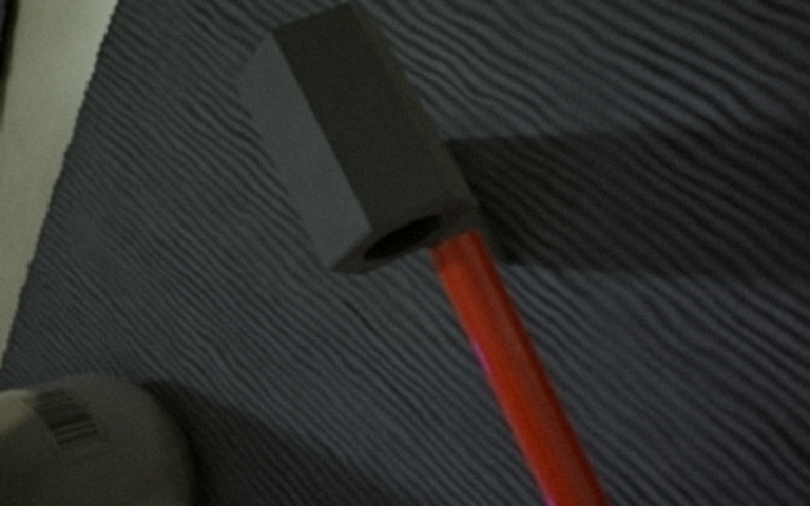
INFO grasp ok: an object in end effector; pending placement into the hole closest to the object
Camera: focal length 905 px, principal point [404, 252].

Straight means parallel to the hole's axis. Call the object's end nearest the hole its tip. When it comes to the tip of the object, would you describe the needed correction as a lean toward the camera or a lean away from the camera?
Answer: Away
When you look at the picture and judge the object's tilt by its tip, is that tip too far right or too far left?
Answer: The tip is too far right.
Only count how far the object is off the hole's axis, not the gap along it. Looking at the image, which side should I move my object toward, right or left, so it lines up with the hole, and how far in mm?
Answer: Left, 5.8 mm
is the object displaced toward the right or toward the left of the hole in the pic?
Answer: toward the right
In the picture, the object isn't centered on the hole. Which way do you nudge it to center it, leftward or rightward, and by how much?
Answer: Leftward, 5.8 mm
